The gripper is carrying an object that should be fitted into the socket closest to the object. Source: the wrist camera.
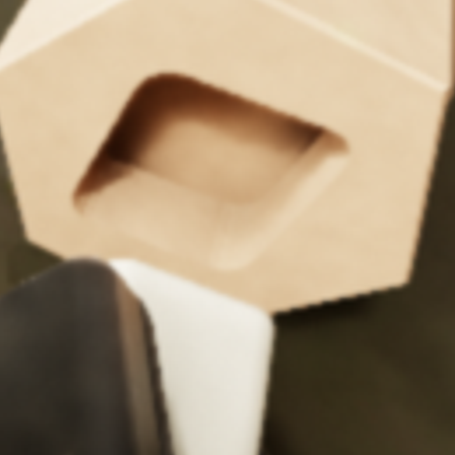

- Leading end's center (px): (149, 338)
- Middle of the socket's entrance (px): (197, 180)
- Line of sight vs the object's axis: 49 degrees
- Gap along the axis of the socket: 20 mm
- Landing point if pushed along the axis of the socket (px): (195, 180)

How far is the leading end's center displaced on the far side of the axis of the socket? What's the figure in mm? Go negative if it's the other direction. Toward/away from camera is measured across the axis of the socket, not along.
0

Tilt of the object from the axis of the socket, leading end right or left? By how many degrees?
Left, 1 degree

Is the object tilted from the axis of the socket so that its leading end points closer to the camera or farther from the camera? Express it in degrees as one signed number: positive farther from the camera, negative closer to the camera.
6

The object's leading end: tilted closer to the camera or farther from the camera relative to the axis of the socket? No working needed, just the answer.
Farther
